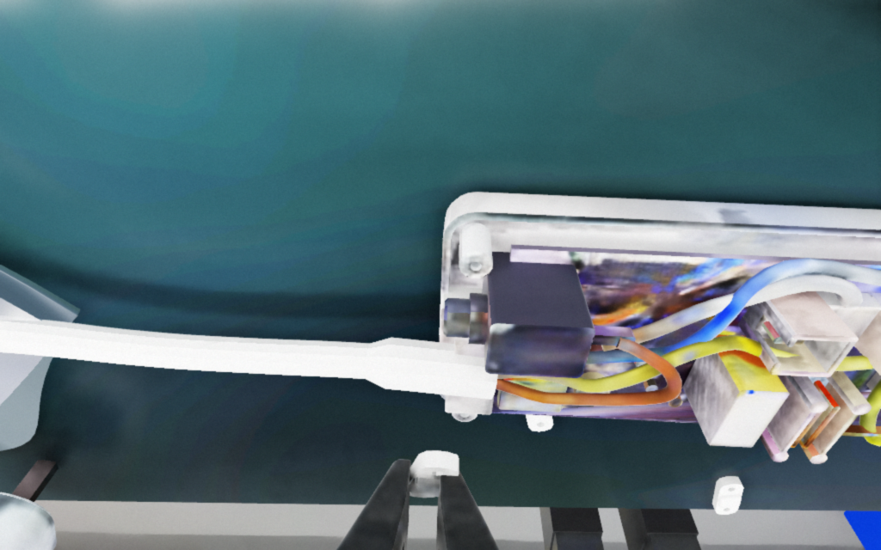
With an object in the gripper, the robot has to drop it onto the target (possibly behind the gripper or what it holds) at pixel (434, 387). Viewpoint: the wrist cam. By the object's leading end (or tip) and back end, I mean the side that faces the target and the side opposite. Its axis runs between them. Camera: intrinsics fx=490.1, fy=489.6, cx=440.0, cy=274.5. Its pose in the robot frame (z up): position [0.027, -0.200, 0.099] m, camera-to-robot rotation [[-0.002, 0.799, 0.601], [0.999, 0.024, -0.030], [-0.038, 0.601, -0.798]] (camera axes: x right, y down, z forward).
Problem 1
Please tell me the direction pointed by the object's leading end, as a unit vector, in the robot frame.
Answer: [-0.25, 0.00, -0.97]
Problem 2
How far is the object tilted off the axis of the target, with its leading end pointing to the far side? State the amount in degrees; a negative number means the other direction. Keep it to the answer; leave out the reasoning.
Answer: -14
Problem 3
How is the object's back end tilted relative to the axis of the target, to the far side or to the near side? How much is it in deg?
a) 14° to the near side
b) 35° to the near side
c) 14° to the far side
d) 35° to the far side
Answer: c
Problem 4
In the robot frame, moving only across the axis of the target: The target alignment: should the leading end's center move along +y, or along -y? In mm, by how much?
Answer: 0 mm
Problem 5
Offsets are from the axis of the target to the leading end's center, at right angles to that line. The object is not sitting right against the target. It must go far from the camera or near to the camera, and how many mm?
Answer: Near to the camera, by 4 mm.
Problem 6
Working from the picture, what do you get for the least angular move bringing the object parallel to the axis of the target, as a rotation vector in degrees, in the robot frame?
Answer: [0, -14, 0]
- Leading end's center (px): (430, 468)
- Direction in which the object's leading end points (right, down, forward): [0.03, -0.78, 0.62]
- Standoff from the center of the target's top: 18 mm
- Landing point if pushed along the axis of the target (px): (434, 398)
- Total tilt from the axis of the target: 14°
